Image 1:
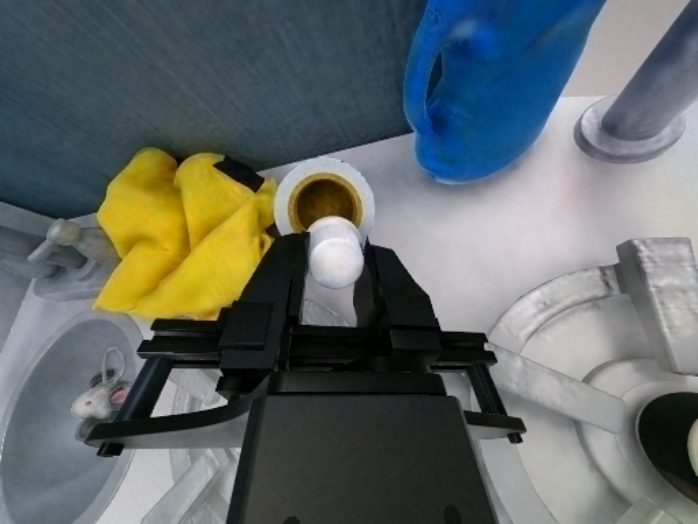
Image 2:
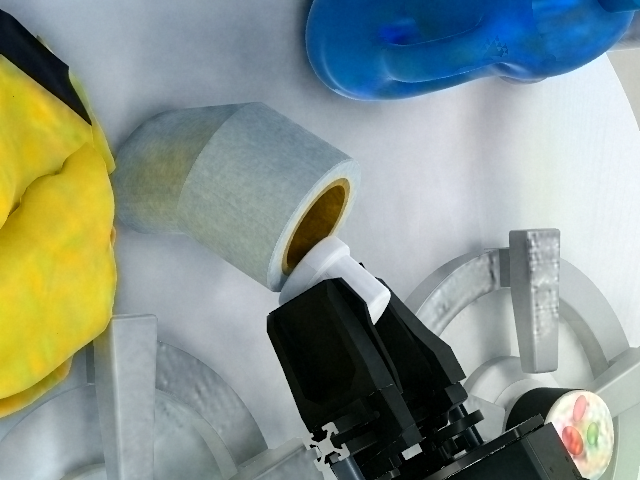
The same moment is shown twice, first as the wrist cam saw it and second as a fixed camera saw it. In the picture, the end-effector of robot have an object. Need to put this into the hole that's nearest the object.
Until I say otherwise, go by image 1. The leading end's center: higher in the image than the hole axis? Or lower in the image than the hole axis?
lower
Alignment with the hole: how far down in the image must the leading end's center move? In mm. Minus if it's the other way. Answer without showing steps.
-14
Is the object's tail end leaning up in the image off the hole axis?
no
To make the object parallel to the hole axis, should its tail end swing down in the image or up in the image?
up
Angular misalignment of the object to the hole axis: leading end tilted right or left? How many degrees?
1° left
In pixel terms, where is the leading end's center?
(332, 244)
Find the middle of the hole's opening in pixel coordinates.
(325, 212)
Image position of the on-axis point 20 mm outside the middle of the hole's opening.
(326, 216)
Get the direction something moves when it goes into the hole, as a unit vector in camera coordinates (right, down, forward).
[-0.10, -0.28, 0.95]
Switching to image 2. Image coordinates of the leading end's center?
(306, 270)
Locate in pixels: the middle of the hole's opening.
(316, 227)
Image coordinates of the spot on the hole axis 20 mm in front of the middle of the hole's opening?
(373, 264)
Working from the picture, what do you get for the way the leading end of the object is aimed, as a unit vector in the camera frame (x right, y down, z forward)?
[-0.76, -0.60, 0.25]
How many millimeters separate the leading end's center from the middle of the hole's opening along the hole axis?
2 mm
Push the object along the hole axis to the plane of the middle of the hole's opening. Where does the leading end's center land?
(300, 266)
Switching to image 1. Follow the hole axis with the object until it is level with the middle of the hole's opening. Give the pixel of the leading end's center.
(332, 243)
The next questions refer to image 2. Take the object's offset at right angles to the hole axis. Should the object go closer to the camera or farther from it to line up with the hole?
Closer
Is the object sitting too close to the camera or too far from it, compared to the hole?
Too far
